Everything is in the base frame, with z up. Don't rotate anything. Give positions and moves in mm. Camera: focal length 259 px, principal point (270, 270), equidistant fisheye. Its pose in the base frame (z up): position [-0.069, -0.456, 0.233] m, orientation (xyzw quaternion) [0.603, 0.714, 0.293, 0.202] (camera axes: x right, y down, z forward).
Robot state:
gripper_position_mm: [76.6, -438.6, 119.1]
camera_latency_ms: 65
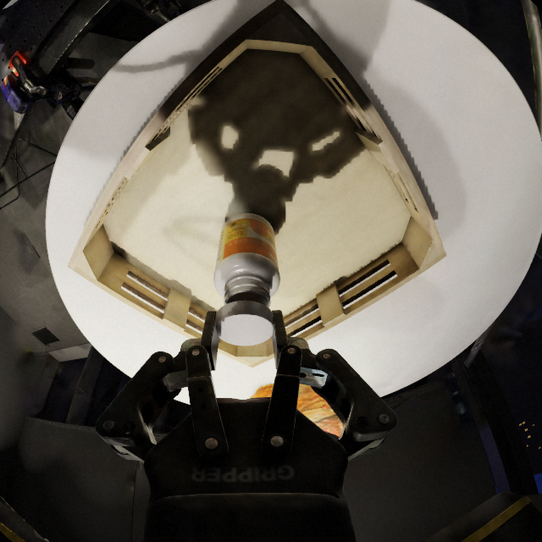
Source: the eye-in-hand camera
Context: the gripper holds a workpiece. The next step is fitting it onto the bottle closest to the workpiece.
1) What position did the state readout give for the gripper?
[76.6, -438.6, 119.1]
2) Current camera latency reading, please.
65 ms
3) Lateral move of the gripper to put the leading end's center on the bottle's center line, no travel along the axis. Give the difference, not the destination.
[7.7, 2.6, 0.0]
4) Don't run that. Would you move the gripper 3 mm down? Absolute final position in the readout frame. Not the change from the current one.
[76.6, -438.6, 116.1]
